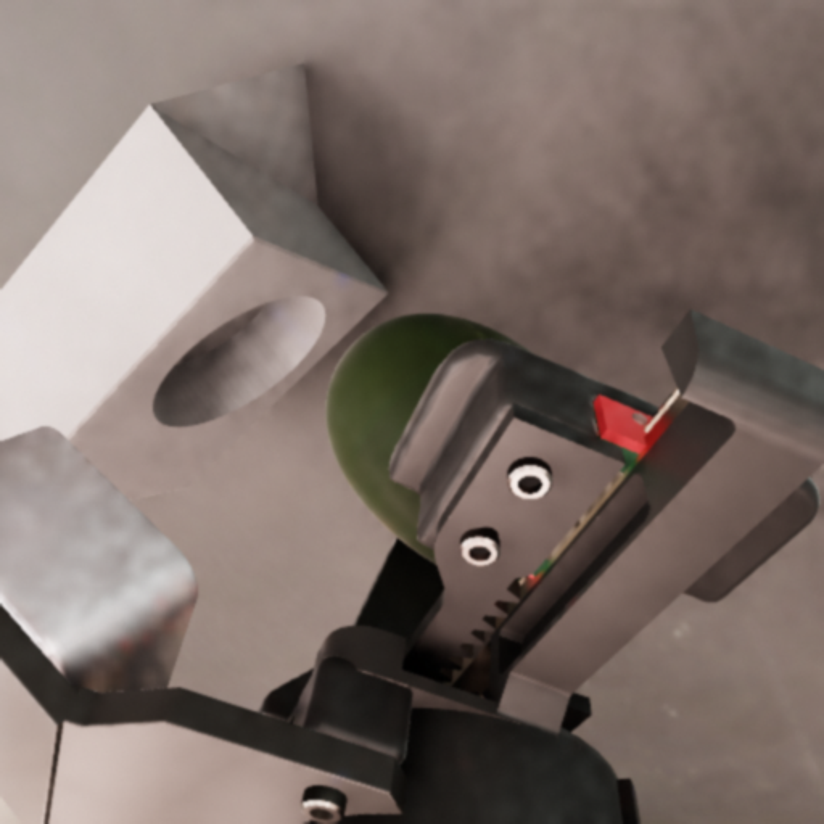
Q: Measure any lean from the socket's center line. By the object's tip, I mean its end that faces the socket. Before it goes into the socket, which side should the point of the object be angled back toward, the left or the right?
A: It should be angled back toward the right.
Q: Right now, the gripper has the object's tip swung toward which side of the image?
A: Left
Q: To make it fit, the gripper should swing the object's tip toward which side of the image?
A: Right
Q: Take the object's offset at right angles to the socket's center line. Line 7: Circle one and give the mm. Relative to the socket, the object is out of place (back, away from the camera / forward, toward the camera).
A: Forward, toward the camera, 11 mm
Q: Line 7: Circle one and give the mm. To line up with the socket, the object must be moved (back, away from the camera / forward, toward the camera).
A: Back, away from the camera, 11 mm
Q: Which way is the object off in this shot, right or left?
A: It's off to the right.
